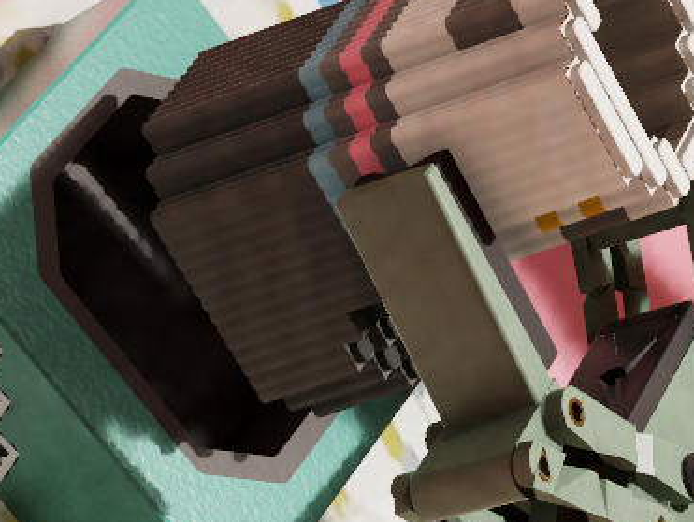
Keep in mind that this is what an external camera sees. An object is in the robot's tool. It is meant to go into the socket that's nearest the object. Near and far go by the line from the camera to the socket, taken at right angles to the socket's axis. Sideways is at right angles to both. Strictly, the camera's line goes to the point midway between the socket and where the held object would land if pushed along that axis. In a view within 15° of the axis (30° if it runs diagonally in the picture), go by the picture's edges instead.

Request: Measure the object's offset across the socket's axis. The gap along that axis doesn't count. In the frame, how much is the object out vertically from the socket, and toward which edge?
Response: 2.5 mm, toward the top edge
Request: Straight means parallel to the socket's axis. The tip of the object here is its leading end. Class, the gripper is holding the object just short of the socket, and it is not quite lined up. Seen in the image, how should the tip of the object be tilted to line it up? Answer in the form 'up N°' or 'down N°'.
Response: down 6°
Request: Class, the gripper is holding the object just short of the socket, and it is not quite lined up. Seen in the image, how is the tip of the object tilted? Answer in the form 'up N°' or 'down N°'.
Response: up 6°
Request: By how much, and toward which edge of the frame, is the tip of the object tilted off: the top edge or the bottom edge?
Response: 6° toward the top edge
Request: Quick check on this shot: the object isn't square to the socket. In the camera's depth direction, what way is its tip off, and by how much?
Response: Toward the camera, 11°
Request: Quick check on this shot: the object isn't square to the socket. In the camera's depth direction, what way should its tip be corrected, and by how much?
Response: Away from the camera, 11°
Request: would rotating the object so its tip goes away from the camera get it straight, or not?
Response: yes
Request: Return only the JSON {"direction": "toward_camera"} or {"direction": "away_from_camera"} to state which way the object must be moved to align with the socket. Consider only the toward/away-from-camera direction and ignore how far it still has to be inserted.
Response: {"direction": "toward_camera"}
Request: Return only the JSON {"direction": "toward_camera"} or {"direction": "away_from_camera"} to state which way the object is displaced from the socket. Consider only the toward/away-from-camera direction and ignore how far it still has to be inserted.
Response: {"direction": "away_from_camera"}
